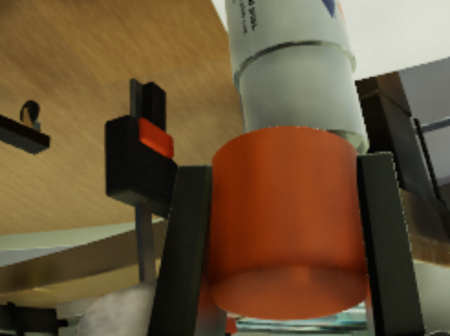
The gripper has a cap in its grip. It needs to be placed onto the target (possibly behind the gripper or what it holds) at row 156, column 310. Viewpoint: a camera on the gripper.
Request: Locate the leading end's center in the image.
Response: [285, 169]

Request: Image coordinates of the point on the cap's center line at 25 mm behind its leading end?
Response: [291, 295]

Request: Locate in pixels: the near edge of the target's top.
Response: [307, 132]

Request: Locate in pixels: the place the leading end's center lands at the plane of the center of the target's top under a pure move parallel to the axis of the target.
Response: [281, 144]

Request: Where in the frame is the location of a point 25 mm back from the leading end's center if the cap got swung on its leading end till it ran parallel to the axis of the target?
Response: [307, 301]

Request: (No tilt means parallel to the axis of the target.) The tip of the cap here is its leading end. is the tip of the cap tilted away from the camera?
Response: yes

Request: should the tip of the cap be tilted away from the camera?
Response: no

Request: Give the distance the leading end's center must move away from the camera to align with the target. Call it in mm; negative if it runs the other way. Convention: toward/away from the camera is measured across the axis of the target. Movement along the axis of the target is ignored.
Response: +9

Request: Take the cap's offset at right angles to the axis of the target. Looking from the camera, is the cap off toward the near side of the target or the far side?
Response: Near side

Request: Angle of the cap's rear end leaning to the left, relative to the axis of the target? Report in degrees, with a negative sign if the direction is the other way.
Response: +5
